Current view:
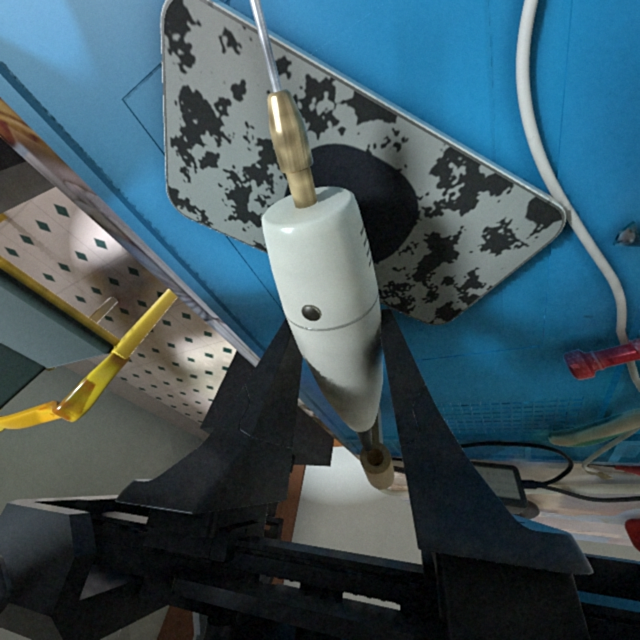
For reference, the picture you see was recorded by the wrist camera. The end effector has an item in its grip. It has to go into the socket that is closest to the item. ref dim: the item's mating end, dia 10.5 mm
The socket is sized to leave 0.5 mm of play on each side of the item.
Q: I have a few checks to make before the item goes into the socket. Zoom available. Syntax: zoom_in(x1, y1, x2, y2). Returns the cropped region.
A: zoom_in(320, 400, 420, 500)
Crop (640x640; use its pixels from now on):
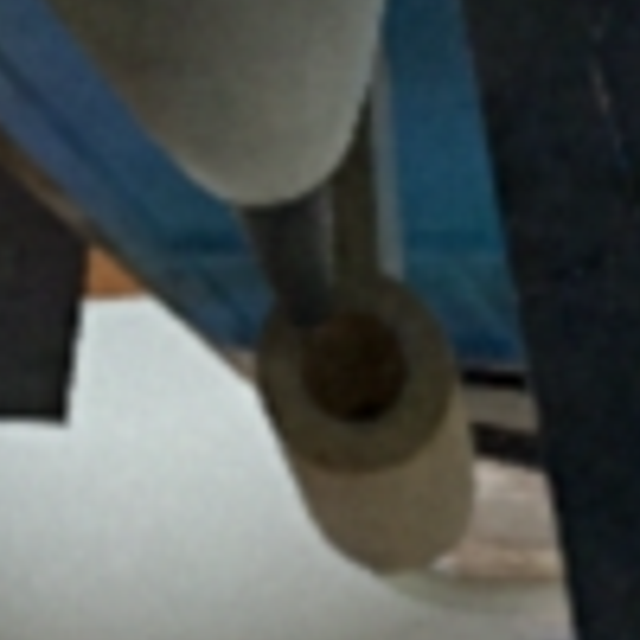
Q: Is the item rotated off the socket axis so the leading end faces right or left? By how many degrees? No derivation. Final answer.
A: left, 2°
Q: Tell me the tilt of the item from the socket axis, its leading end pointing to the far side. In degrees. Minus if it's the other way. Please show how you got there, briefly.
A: Leading end at [305, 299]
50 mm back along its center line: [245, 63]
If it were straight, that would be at [233, 88]
The difference has a component of 19.9 px to the far side
At about 10.62 px/mm, that's 19.9 / 10.62 = 1.9 mm
Its rear end leans asin(1.9 / 50) = 2° that way, so its leading end points to the near side
Answer: -2
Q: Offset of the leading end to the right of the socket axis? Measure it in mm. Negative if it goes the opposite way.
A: -2.5
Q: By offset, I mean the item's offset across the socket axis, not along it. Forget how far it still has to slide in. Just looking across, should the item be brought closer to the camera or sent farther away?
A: closer
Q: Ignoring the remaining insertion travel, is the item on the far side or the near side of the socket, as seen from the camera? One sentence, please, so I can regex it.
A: It is on the far side.
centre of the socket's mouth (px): [351, 365]
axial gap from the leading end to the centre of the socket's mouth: 2.1 mm
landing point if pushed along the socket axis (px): [307, 306]
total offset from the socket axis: 7.5 mm
